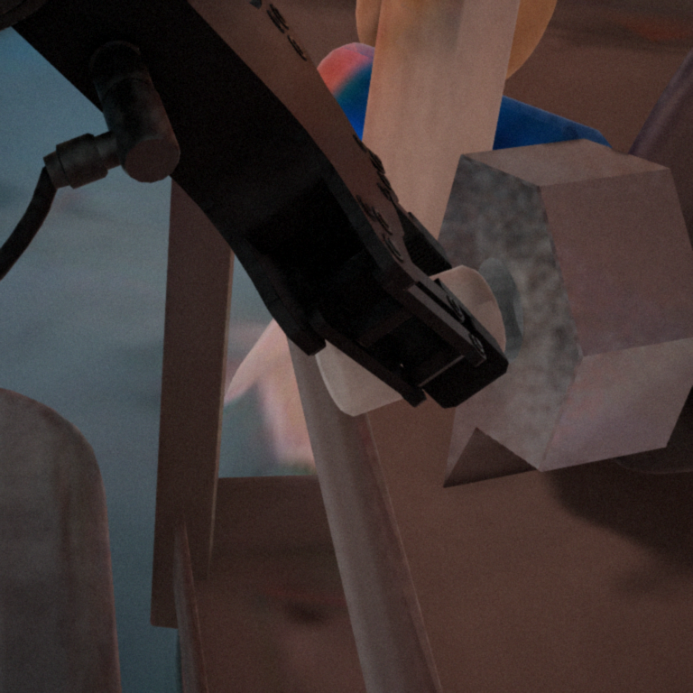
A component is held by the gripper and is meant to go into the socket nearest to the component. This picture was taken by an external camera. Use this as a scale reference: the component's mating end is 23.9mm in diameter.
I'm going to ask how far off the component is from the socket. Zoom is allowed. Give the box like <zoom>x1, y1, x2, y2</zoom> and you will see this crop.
<zoom>290, 190, 580, 480</zoom>
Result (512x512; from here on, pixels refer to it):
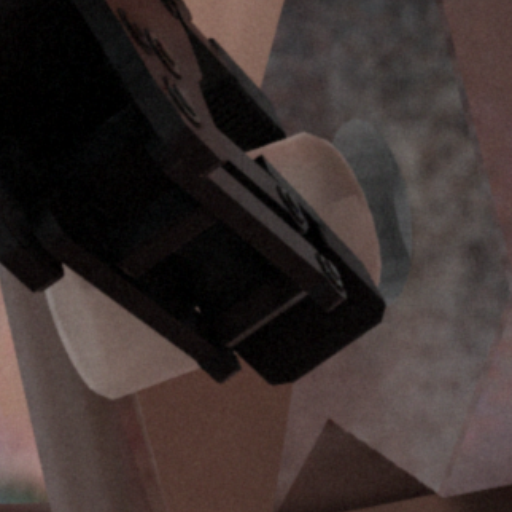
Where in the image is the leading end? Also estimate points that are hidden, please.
(341, 216)
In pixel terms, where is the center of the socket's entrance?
(367, 213)
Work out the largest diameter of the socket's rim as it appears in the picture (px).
189
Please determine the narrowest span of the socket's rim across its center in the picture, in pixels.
82
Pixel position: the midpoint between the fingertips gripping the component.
(288, 254)
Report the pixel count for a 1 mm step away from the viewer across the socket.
3.3
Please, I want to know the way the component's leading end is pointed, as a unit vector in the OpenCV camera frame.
[0.91, -0.32, 0.27]
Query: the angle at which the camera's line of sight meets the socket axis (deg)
64
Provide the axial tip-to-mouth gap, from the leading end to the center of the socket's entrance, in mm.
4.1
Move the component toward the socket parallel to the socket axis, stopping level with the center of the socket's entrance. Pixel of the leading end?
(369, 212)
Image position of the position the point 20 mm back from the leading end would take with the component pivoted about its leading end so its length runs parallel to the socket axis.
(201, 239)
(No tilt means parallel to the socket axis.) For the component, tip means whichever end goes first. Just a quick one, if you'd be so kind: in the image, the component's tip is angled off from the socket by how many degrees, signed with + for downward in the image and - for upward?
-10°
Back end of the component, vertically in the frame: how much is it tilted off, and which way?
10°, down
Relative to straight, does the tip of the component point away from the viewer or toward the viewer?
toward
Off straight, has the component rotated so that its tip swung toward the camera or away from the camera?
Toward the camera
